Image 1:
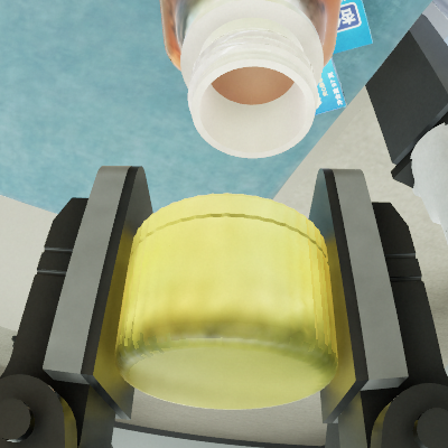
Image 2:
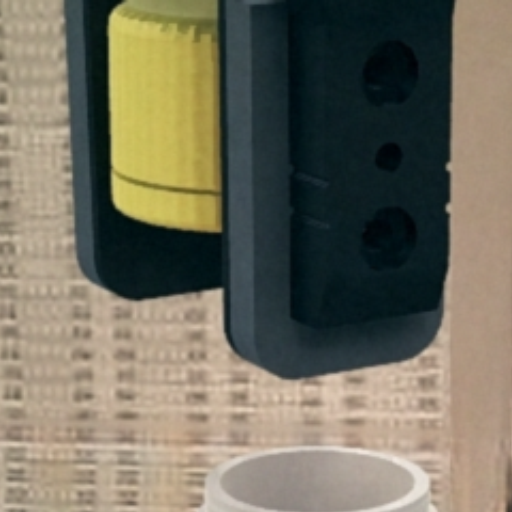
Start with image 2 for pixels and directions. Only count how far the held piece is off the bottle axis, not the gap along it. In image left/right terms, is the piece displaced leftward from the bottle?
Yes

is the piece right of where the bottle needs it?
no

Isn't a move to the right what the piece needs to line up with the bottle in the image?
Yes

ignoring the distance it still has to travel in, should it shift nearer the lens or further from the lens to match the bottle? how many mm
nearer the lens, 1.0 mm

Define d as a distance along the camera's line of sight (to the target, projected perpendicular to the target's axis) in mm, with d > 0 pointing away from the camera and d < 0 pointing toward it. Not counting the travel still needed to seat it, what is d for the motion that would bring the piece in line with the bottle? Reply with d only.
-1.0

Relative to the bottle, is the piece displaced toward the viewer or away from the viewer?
Away from the viewer
